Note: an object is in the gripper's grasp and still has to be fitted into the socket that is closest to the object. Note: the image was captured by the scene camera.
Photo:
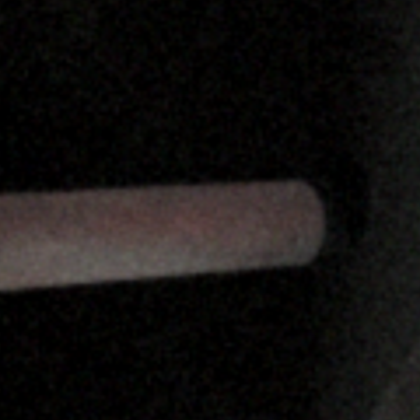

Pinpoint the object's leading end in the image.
(305, 221)
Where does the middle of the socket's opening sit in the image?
(339, 201)
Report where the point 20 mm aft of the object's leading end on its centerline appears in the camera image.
(70, 237)
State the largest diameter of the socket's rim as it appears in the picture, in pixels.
104 px
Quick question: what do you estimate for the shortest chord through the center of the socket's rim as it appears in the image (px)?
60 px
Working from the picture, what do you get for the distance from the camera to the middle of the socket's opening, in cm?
14.7 cm
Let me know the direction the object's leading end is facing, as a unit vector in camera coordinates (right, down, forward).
[0.75, -0.04, 0.66]
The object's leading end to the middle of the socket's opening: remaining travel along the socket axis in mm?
2 mm
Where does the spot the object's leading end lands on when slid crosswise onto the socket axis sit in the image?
(315, 201)
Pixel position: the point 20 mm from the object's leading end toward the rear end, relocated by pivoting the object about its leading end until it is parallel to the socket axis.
(74, 222)
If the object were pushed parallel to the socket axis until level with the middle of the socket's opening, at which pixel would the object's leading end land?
(328, 221)
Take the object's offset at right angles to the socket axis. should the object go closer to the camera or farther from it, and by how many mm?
closer to the camera, 1 mm
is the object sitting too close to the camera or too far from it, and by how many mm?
too far from the camera, 1 mm
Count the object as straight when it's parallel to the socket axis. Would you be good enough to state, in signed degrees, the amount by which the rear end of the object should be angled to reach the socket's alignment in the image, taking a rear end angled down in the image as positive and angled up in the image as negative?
-3°
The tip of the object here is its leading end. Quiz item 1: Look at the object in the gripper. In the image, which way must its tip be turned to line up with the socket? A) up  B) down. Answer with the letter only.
B
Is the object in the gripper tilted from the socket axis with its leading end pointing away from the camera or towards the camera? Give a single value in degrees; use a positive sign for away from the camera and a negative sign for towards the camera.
-2
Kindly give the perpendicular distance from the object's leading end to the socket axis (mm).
2 mm
